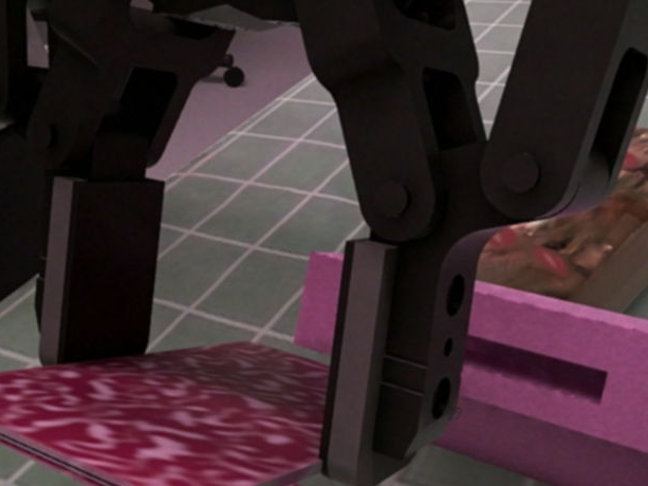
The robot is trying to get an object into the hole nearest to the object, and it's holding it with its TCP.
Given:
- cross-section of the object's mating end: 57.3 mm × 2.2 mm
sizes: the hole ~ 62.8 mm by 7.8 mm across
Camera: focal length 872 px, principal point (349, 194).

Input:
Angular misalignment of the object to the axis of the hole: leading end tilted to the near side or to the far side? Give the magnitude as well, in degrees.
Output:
0°
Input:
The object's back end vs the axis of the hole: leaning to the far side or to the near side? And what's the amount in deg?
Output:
0°
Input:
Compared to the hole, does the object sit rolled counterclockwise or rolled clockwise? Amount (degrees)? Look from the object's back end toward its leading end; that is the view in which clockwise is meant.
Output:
0°
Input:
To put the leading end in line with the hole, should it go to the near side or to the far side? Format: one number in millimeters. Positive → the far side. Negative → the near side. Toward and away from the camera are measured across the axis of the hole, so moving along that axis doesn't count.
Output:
-17.4
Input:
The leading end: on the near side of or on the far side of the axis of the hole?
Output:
far side
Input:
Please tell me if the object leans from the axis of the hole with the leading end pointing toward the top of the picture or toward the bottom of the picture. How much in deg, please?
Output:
1° up
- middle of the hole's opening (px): (476, 353)
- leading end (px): (349, 375)
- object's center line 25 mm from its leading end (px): (286, 389)
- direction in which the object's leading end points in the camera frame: [0.50, 0.07, 0.86]
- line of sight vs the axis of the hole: 23°
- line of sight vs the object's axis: 31°
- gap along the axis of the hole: 32.4 mm
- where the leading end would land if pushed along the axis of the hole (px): (414, 364)
